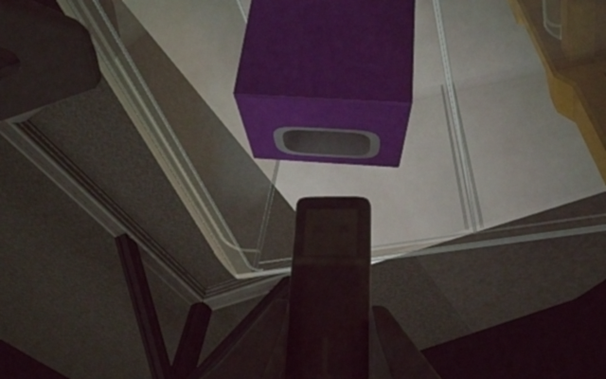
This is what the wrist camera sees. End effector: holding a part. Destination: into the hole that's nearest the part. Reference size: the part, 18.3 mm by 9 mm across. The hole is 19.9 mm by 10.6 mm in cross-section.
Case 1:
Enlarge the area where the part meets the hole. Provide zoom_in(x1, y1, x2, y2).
zoom_in(160, 49, 490, 379)
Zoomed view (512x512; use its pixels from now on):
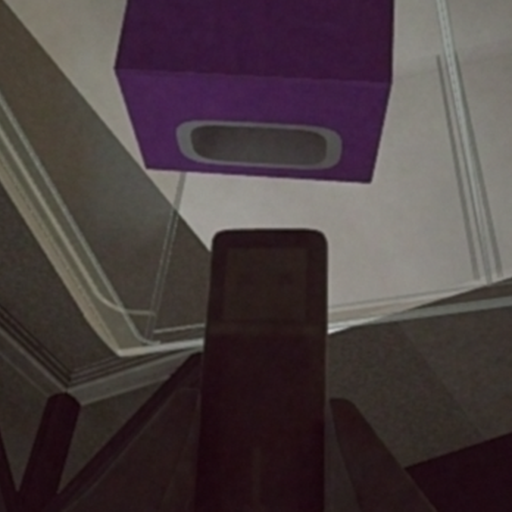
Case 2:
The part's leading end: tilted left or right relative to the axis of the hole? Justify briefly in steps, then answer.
Leading end at (270, 238)
30 mm back along its center line: (262, 427)
If it were straight, that would be at (252, 429)
The difference has a component of 8.7 px right
At about 7.03 px/mm, that's 8.7 / 7.03 = 1.2 mm
Its tail end leans asin(1.2 / 30) = 2° that way, so its leading end points left
=> Left
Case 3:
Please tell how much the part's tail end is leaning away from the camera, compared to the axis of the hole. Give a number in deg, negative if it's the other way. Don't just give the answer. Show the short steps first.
If it were straight, the part would be seen about 67° from end-on
It's seen about 63° from end-on
Its tail end leans 67 - 63 = 4° toward the camera, so its leading end points away from the camera
=> -4
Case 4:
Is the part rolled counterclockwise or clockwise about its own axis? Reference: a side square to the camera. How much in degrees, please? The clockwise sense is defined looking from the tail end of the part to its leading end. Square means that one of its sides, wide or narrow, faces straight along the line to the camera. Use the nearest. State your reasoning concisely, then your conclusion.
Across its leading end, its midline runs from (213, 238) to (328, 238)
Square to the camera, that would run from (212, 235) to (328, 240)
So it's rolled about 6° counterclockwise
=> Counterclockwise, 6°
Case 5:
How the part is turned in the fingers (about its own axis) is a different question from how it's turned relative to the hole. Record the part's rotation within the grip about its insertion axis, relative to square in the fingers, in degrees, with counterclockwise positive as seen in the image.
+6°
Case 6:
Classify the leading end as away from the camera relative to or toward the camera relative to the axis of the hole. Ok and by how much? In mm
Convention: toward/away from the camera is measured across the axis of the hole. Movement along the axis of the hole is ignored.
Away, 15.2 mm
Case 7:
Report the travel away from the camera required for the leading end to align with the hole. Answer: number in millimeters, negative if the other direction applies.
-15.2
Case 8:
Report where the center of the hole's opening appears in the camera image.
(258, 145)
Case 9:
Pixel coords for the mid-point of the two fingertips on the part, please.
(261, 428)
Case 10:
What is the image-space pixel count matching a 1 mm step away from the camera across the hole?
3.4
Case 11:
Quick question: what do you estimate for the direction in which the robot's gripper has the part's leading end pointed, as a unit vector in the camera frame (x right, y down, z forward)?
[0.07, -0.88, 0.47]
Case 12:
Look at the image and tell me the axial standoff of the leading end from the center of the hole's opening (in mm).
7.9 mm
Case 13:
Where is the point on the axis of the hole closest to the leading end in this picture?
(253, 194)
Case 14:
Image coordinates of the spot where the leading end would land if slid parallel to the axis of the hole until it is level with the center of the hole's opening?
(274, 193)
